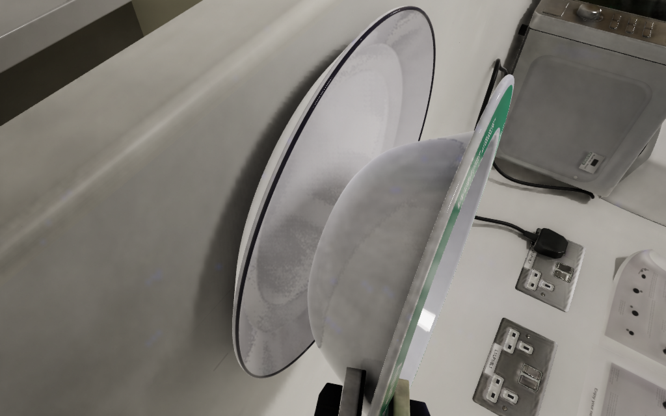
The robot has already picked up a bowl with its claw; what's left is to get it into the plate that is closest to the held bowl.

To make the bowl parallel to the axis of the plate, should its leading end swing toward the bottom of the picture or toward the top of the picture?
up

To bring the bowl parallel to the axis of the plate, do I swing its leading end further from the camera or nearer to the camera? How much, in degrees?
nearer, 1°

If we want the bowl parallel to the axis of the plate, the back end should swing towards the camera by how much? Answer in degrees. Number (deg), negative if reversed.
-1

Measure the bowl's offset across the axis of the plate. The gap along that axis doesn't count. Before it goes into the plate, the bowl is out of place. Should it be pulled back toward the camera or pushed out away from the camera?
Pushed out
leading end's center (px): (346,241)
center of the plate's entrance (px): (356,204)
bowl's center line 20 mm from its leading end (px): (388,257)
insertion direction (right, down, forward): [-0.86, -0.40, 0.31]
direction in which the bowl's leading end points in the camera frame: [-0.89, -0.32, 0.33]
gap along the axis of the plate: 12.1 mm
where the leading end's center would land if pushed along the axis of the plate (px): (323,230)
